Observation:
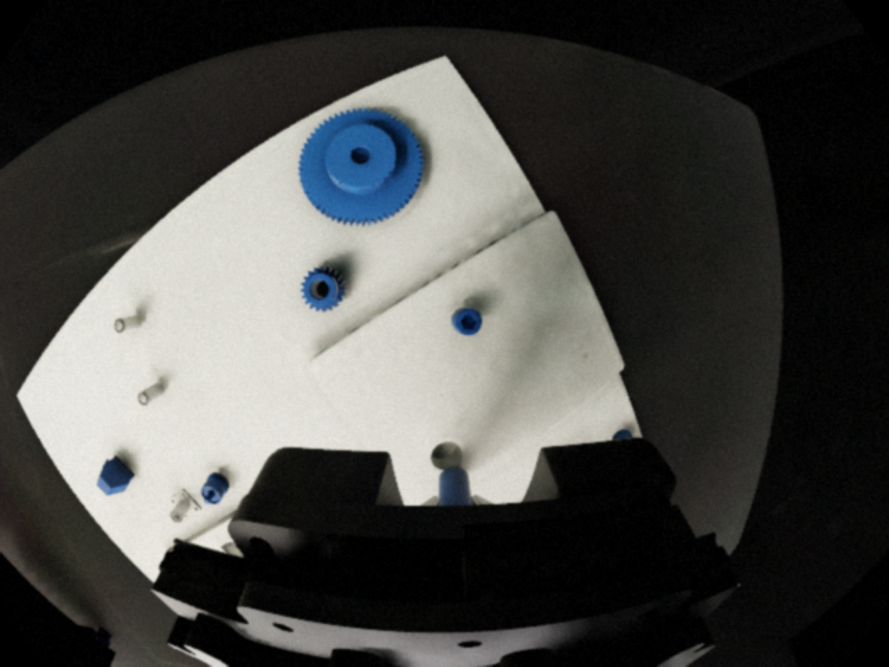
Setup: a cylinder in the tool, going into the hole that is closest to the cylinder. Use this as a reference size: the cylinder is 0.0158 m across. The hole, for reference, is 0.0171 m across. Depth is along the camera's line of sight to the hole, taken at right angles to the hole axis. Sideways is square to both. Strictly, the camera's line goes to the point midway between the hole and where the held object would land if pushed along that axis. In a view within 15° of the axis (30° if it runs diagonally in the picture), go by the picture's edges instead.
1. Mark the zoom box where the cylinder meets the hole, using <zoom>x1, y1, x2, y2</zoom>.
<zoom>390, 410, 530, 550</zoom>
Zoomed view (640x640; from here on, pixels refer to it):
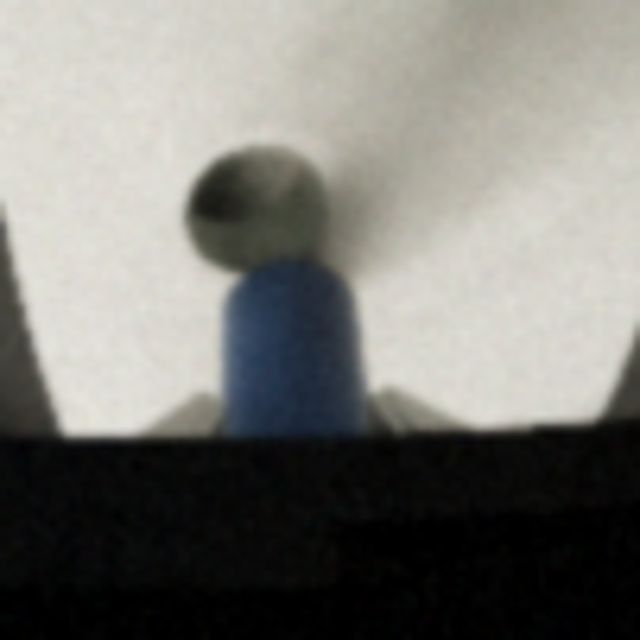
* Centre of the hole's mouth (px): x=258, y=211
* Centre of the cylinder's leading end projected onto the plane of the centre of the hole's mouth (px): x=274, y=281
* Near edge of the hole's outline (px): x=229, y=153
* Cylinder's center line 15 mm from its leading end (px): x=293, y=384
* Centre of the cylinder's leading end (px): x=290, y=314

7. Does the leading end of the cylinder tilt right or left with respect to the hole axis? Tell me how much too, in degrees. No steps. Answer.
12 degrees right

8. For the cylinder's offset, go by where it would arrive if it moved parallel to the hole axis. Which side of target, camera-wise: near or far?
Far.

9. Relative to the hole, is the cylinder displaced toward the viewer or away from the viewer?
Away from the viewer
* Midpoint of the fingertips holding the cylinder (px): x=289, y=423
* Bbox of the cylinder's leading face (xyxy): [221, 255, 358, 369]
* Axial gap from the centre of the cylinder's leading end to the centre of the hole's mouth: 0.79 cm
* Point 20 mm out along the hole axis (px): x=300, y=294
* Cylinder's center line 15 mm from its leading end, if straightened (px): x=324, y=382
